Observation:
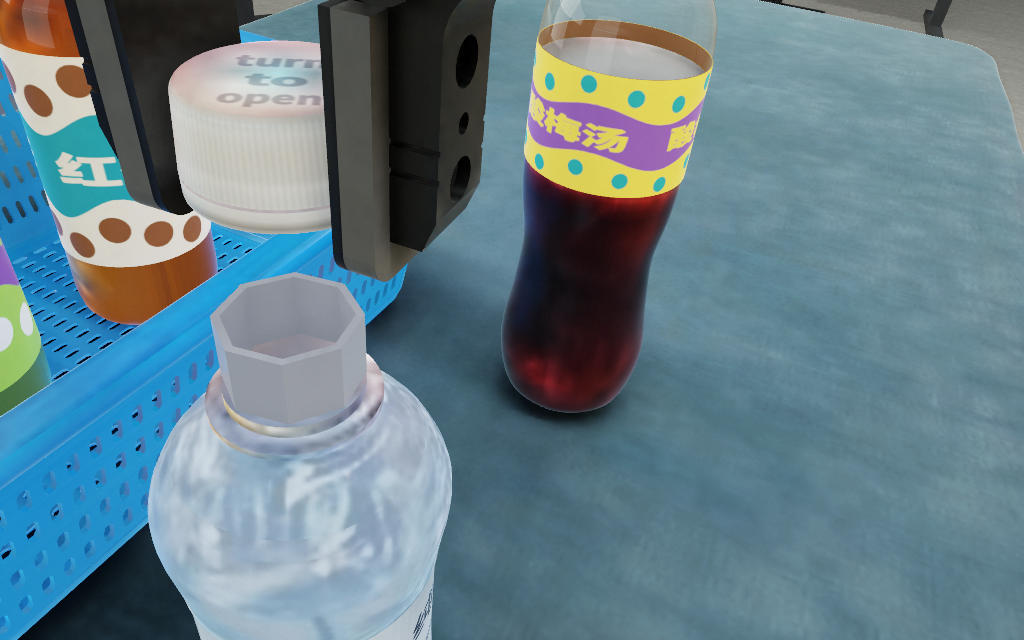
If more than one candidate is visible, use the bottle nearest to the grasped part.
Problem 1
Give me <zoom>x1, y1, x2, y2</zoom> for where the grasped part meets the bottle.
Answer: <zoom>100, 80, 520, 500</zoom>
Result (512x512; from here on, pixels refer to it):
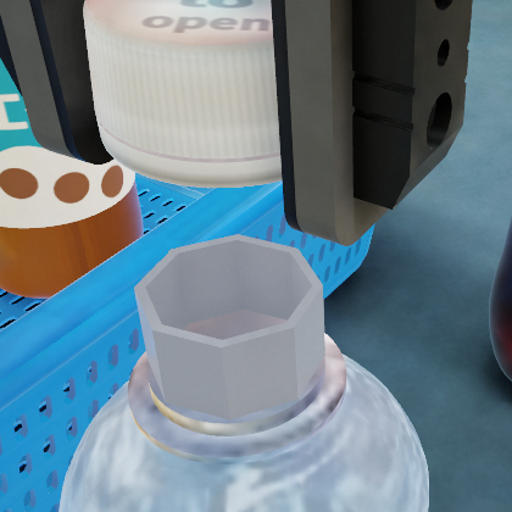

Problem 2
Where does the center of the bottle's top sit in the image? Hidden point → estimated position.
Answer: (229, 286)

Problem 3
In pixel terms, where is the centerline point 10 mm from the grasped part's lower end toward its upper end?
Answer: (224, 48)

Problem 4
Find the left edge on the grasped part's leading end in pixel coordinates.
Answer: (101, 132)

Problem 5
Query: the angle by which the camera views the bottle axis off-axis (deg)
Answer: 52.3

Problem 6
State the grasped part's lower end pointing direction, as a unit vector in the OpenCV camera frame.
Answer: [-0.08, 0.78, 0.62]

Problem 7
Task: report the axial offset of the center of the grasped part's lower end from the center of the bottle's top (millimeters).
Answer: 25.2

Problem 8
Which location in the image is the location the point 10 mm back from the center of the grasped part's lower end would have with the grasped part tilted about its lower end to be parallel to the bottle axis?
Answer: (226, 48)

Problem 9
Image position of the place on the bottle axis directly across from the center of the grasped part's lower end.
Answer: (212, 127)

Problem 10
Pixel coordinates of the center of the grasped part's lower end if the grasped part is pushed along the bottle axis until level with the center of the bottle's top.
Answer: (248, 282)

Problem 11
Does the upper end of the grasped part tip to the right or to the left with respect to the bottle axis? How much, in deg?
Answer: 1.2° left

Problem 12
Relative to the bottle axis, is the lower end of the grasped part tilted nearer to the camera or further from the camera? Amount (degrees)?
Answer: 0.1° nearer

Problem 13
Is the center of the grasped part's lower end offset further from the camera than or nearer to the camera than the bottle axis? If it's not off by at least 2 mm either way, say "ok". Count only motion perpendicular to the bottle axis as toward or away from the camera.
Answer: ok
